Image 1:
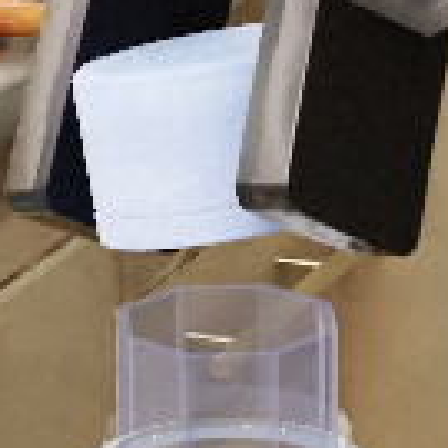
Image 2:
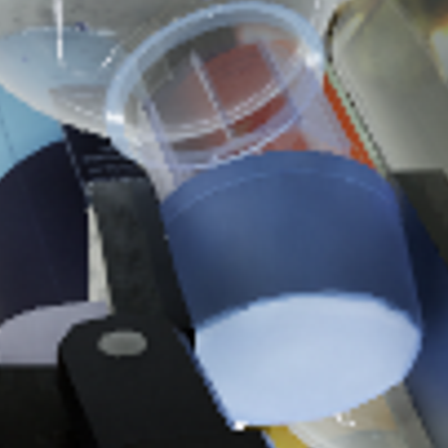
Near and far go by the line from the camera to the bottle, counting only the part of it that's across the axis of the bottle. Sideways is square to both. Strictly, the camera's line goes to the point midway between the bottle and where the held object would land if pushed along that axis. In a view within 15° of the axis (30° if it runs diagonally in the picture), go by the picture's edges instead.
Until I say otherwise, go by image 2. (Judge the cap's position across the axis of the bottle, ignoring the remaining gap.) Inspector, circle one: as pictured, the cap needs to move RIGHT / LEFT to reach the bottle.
Right

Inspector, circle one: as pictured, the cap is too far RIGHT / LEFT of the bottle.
Left

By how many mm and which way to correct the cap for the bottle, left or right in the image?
0.8 mm right

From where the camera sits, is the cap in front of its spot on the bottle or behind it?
in front

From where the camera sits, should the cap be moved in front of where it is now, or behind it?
behind

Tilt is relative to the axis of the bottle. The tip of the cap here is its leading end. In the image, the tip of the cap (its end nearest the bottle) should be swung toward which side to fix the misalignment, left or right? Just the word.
left

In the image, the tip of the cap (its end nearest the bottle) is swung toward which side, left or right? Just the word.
right
